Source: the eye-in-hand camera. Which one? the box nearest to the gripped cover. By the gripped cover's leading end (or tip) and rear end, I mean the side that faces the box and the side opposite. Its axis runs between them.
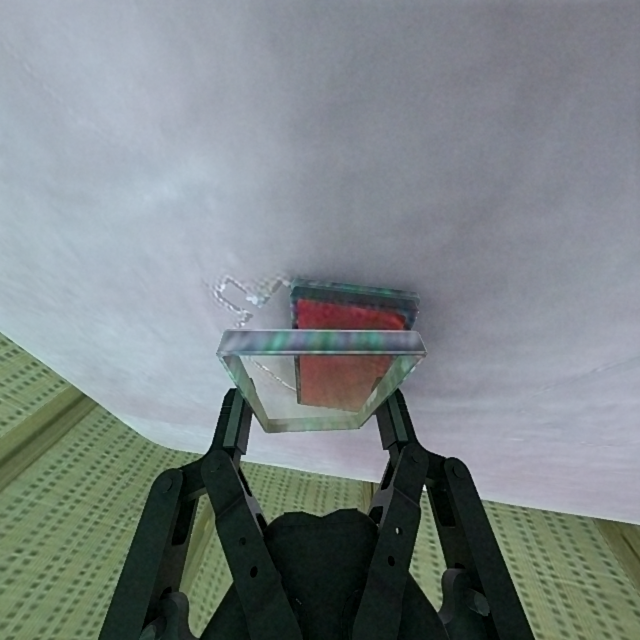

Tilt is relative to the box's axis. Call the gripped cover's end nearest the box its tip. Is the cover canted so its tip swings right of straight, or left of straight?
Left
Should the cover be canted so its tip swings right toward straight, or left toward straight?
Right
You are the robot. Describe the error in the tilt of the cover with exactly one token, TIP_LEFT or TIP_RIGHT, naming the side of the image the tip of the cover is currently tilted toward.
TIP_LEFT
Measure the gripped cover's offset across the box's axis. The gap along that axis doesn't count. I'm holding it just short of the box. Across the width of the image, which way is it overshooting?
To the left.
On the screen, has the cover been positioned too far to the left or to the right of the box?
It has been positioned too far to the left.
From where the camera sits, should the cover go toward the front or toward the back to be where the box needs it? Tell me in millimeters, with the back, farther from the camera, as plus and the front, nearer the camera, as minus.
+9 mm
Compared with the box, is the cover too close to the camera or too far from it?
Too close
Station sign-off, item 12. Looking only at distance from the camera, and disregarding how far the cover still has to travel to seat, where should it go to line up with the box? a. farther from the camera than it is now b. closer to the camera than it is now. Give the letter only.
a
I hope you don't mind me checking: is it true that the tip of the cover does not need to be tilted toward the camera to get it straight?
Yes
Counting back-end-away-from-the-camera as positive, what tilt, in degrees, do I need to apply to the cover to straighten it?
-12 degrees
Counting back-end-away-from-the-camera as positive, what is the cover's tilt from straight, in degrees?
12 degrees
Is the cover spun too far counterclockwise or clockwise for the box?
Clockwise
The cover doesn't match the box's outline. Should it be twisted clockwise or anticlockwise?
anticlockwise
